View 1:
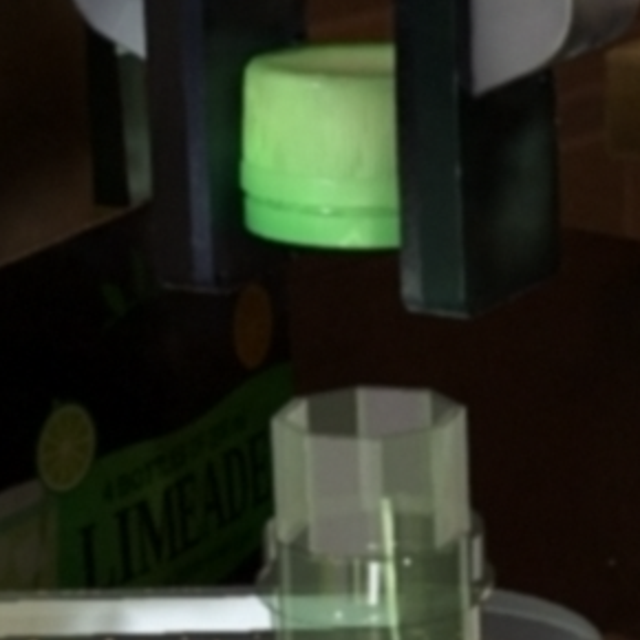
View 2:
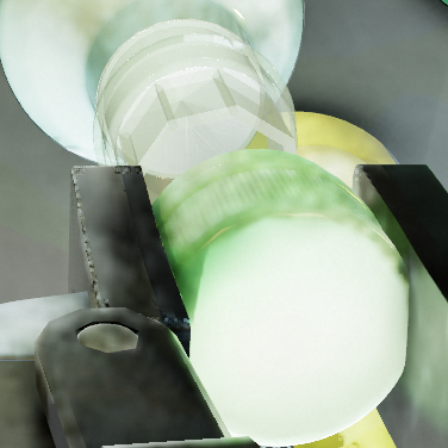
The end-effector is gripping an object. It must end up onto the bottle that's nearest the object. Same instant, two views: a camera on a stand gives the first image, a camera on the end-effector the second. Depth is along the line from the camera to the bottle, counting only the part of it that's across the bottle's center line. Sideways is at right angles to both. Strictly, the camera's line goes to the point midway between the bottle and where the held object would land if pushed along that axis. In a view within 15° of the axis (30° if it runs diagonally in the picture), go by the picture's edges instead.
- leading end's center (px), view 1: x=362, y=225
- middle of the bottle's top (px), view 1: x=368, y=412
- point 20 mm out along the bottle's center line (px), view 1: x=361, y=232
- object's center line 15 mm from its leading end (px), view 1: x=364, y=85
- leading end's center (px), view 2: x=251, y=262
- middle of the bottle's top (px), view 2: x=218, y=188
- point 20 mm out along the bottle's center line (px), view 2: x=248, y=261
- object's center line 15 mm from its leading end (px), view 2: x=282, y=319
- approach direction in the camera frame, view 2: [-0.02, -0.33, 0.94]
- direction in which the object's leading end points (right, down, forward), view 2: [-0.03, -0.27, 0.96]
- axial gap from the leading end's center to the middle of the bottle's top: 20.7 mm
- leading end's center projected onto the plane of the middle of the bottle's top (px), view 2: x=219, y=186
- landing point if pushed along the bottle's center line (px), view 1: x=370, y=412
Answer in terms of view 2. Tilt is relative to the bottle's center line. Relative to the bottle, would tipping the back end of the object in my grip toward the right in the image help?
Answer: No
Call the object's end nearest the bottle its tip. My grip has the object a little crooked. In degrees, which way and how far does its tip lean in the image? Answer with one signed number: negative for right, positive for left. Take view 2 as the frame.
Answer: 2°
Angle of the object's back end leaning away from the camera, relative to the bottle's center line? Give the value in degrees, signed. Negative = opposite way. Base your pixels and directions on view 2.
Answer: -3
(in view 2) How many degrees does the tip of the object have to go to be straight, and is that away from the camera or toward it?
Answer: 3°, toward the camera
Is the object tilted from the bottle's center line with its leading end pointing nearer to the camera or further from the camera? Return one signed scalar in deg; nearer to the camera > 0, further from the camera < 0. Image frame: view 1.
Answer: 3
